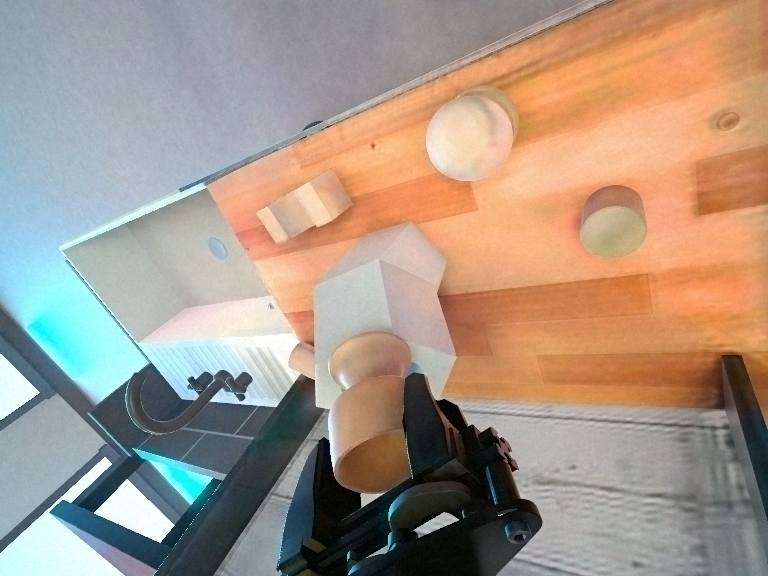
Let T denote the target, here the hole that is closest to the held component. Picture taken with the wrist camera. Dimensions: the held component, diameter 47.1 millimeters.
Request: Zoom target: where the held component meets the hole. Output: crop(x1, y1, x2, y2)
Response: crop(260, 240, 550, 530)
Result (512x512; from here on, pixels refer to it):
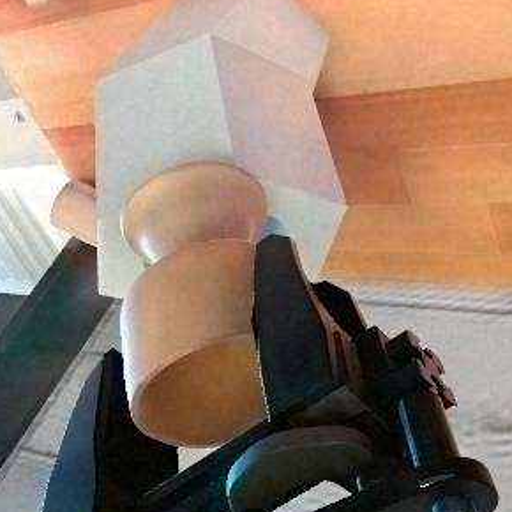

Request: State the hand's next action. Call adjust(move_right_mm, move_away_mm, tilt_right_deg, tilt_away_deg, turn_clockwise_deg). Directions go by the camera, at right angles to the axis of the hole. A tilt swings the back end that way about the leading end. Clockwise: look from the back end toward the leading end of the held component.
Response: adjust(5.4, 30.2, -3, 9, 0)
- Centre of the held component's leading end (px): (194, 214)
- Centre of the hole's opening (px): (218, 253)
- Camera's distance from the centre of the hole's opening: 23.1 cm
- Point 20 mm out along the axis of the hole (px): (227, 311)
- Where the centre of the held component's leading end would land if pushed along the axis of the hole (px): (193, 203)
